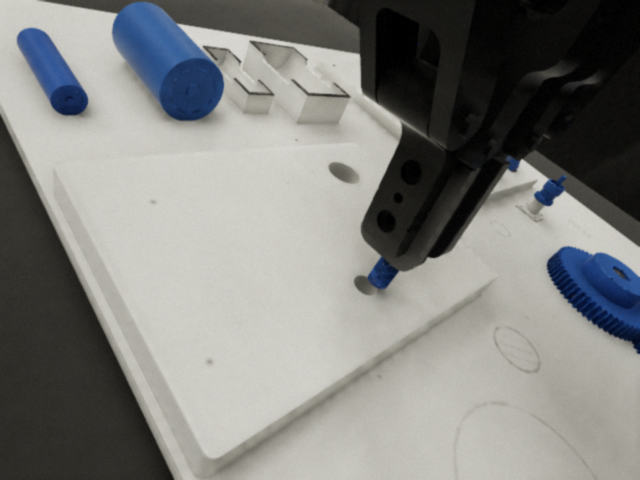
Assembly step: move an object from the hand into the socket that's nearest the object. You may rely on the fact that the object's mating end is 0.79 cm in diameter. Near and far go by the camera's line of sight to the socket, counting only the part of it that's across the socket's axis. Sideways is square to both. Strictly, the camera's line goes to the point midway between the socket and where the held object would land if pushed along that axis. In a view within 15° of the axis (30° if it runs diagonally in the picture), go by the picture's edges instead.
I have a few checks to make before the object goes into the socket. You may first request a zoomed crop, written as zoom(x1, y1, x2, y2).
zoom(320, 230, 420, 330)
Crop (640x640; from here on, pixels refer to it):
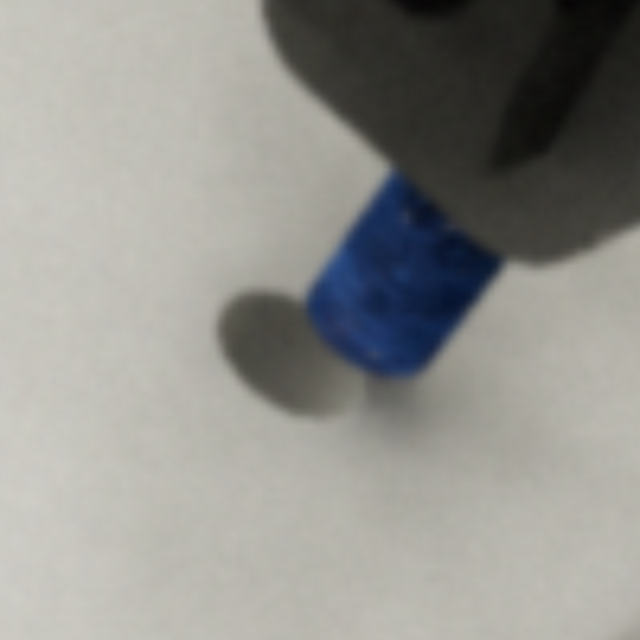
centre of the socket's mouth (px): (292, 352)
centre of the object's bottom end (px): (368, 326)
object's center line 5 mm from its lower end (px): (410, 269)
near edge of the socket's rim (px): (261, 394)
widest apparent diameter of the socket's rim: 162 px
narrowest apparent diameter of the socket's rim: 101 px
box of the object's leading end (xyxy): [305, 273, 432, 382]
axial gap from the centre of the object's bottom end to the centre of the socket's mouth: 2.6 mm
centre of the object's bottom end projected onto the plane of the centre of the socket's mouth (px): (347, 356)
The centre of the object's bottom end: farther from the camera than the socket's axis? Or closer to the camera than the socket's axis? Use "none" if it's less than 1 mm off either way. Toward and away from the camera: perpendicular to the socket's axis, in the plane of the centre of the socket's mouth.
farther
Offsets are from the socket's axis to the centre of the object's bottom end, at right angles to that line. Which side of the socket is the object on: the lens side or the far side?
the far side
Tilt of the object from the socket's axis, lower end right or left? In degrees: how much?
0°
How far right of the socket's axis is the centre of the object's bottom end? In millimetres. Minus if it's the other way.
+2.6
